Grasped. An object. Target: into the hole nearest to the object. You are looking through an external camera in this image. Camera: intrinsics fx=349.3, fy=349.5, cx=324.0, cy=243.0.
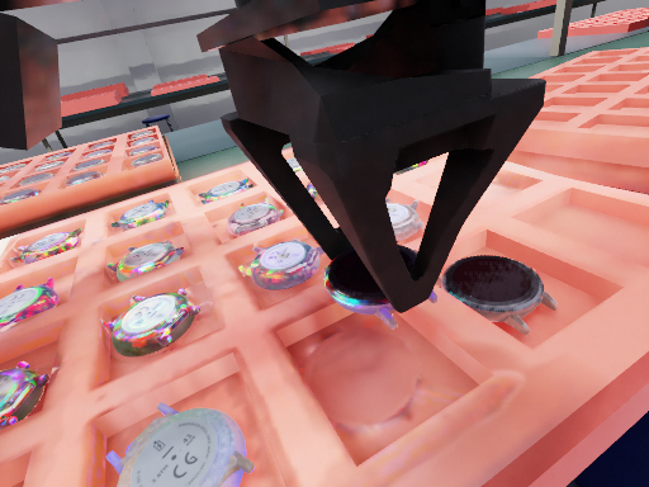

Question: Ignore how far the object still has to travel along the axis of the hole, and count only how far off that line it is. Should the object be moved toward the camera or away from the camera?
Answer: toward the camera
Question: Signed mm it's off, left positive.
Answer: -6 mm
